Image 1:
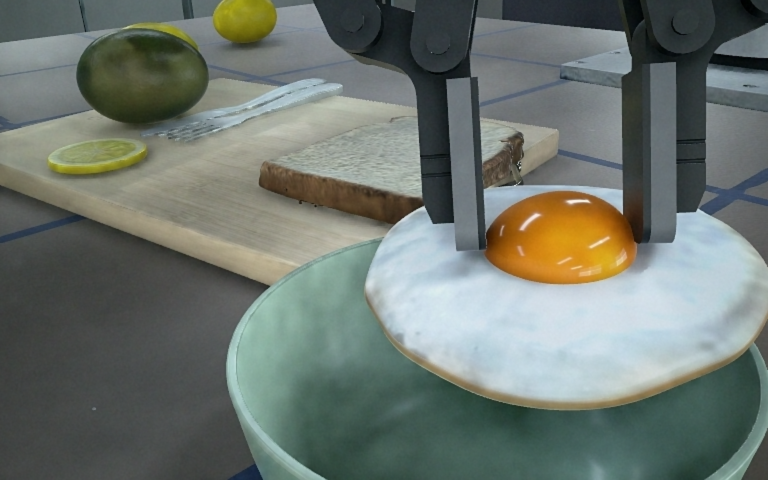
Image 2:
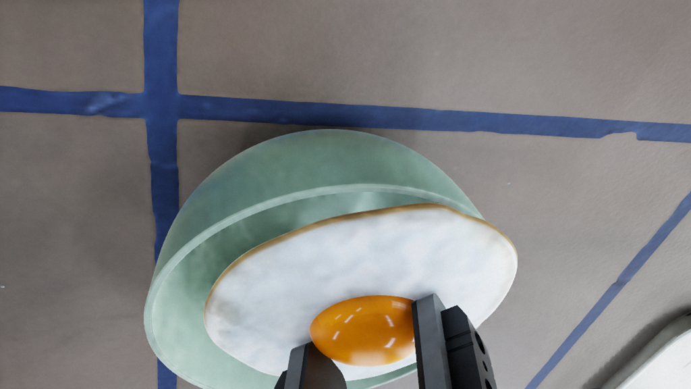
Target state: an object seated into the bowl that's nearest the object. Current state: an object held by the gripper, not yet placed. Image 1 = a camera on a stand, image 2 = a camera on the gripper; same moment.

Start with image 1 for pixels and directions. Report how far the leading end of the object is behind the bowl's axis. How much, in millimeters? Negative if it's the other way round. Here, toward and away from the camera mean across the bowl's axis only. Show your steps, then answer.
Image 1: leading end at (559,278), bowl at (485,331)
Image 2: leading end at (367,299), bowl at (332,315)
Let g be the gap along the axis, d the offset away from image 1's camera, and s the offset to the right in image 1
s ≈ 16.4 mm
In image 1 it looks 13.5 mm out along the axis: 0.85 g + 0.53 d - 0.03 s = 13.5
In image 2 it looks -2.6 mm out along the axis: 0.84 g - 0.51 d - 0.18 s = -2.6
Solving: g = 8.3 mm, d = 13.0 mm
So: 13.0

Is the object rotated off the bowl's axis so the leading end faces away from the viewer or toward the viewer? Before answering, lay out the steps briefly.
Leading end at (559,278)
10 mm back along its center line: (560,242)
If it were straight, that would be at (562,240)
The difference has a component of 1.3 px toward the viewer
At about 1.79 px/mm, that's 1.3 / 1.79 = 0.7 mm
Its rear end leans asin(0.7 / 10) = 4° that way, so its leading end points away from the viewer
So: away

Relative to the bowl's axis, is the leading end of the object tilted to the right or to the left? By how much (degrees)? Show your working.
Leading end at (559,278)
10 mm back along its center line: (560,242)
If it were straight, that would be at (562,240)
The difference has a component of 2.2 px to the left
At about 4.4 px/mm, that's 2.2 / 4.4 = 0.5 mm
Its rear end leans asin(0.5 / 10) = 3° that way, so its leading end points to the right
So: right, 3°

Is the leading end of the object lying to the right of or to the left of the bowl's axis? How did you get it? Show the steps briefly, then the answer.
Leading end at (559,278), bowl at (485,331)
Gap along the axis ≈ 8.3 mm
Pushed straight in, it lands at (557,308)
Its miss has a component of 69.9 px to the right
Scale that way ≈ 4.26 px/mm
Offset = 69.9 / 4.26 = 16.4 mm
So: right
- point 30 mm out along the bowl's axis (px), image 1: (490,212)
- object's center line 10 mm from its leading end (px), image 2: (373,329)
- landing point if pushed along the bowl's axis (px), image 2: (361,277)

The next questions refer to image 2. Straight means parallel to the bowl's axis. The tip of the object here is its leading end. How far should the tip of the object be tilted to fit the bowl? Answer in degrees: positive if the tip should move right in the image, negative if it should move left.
-2°
